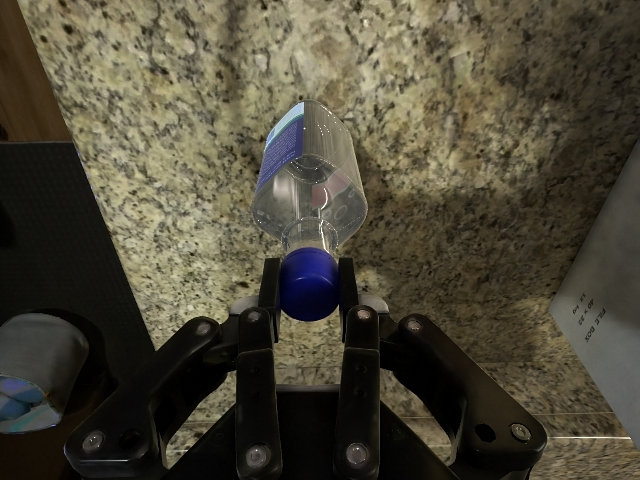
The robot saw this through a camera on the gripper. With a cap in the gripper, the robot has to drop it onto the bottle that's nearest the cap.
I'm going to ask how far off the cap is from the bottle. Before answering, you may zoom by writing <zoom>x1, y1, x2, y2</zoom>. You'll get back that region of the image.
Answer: <zoom>260, 220, 360, 320</zoom>
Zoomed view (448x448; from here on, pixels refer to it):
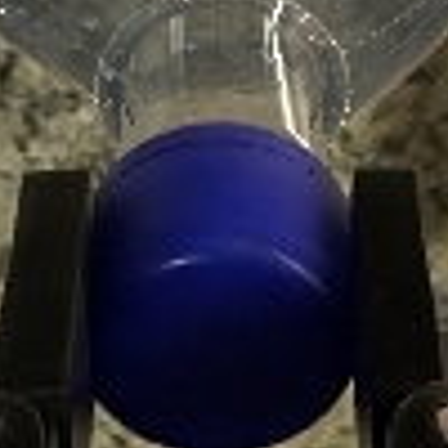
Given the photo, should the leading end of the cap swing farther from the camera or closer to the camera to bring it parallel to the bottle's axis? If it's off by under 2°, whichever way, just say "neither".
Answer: closer
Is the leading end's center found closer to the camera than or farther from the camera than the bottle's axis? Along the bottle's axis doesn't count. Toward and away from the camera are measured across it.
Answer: closer
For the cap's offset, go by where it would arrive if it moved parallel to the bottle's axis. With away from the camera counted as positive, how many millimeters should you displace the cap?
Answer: 1.9 mm
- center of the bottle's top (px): (223, 197)
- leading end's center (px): (219, 234)
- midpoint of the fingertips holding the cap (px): (219, 233)
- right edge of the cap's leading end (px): (353, 234)
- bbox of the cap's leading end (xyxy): [84, 121, 353, 339]
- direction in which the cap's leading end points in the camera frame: [-0.02, -0.52, 0.85]
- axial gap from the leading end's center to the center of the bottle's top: 8.9 mm
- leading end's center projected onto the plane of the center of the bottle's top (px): (219, 185)
